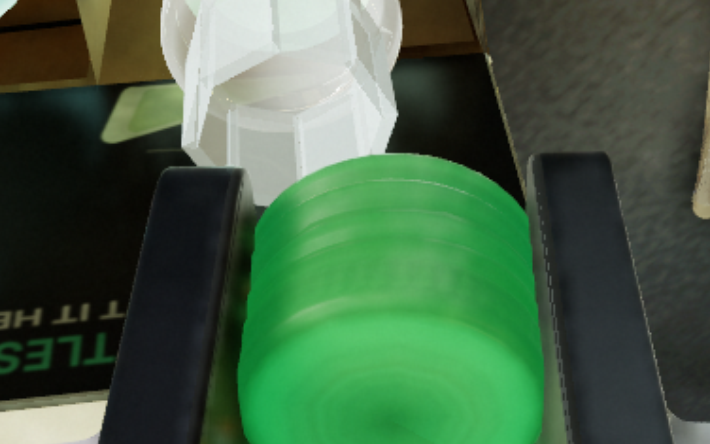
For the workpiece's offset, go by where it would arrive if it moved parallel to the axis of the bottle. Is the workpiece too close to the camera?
No.
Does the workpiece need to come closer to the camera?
Yes.
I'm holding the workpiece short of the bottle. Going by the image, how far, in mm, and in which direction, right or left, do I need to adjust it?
8.3 mm, left
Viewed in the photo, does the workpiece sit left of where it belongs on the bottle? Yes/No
No
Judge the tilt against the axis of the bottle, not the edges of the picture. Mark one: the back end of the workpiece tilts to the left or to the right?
left
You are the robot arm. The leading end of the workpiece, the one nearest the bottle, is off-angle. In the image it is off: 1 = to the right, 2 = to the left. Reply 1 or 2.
1
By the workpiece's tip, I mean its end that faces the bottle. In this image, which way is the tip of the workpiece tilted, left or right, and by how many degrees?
Right, 7 degrees
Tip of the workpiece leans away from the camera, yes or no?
No
